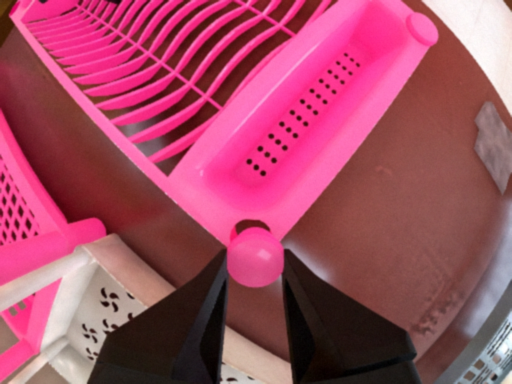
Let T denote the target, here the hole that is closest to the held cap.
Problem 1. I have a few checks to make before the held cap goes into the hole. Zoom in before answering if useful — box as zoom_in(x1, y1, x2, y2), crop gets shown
zoom_in(210, 200, 310, 300)
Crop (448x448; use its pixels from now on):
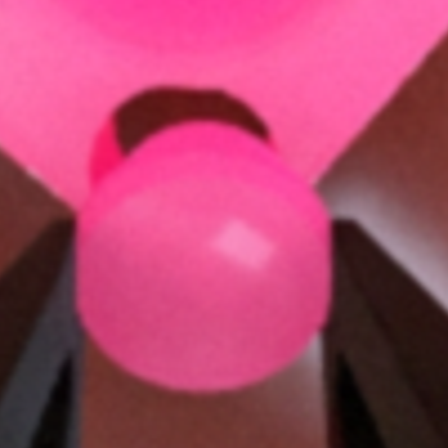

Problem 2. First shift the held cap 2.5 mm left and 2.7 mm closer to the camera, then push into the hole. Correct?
Not yet. Tilt the held cap's back end 11 degrees closer to the camera, pivoting on its leading end. Then make that move, and slide it straight in.
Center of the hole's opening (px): [184, 175]
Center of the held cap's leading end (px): [202, 204]
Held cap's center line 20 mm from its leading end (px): [203, 290]
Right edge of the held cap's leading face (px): [292, 209]
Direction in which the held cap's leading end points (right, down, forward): [-0.01, -0.25, 0.97]
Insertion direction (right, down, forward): [0.01, -0.06, 1.00]
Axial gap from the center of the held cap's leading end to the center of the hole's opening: 3.3 mm
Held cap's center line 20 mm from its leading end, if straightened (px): [200, 258]
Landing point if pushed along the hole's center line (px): [203, 196]
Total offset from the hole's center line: 3.7 mm
